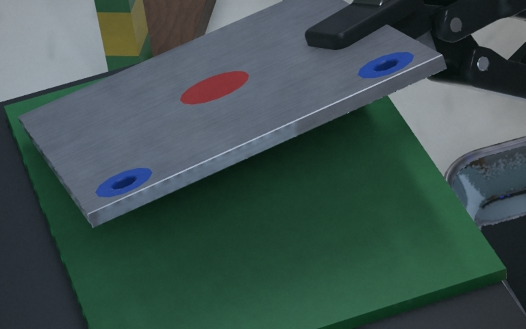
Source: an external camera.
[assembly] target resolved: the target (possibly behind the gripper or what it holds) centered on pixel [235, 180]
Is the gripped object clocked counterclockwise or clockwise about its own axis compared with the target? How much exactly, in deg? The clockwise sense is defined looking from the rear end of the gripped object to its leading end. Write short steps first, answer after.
Across its leading end, its midline runs from [54, 174] to [378, 30]
Matched to the target, that would run from [52, 171] to [382, 32]
So it's rolled about 3° counterclockwise
So: 3 degrees counterclockwise
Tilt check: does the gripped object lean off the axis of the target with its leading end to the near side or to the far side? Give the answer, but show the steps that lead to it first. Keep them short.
If it were straight, the gripped object would be seen about 53° from end-on
It's seen about 71° from end-on
Its rear end leans 71 - 53 = 18° to the far side, so its leading end points to the near side
So: near side
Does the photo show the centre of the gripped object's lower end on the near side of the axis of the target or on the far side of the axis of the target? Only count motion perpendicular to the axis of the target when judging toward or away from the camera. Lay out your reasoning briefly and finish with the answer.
Leading end at [219, 100], target at [235, 180]
Gap along the axis ≈ 32.9 mm
Pushed straight on, it lands at [231, 176]
Its miss has a component of 4.6 px to the far side
Scale that way ≈ 1.83 px/mm
Offset = 4.6 / 1.83 = 2.5 mm
So: far side
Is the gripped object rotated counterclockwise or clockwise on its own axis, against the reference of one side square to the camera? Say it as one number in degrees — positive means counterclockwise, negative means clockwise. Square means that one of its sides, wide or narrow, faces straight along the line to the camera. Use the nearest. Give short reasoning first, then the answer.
Across its leading end, its midline runs from [54, 174] to [378, 30]
Square to the camera, that would run from [51, 164] to [387, 37]
So it's rolled about 10° counterclockwise
So: 10
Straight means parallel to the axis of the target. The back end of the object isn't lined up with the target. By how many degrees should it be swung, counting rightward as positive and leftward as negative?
+11°
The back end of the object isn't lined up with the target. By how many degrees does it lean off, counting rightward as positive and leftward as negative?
-11°
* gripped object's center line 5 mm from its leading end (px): [214, 87]
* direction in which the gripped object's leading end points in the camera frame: [0.33, 0.87, 0.36]
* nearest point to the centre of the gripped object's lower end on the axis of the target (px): [224, 104]
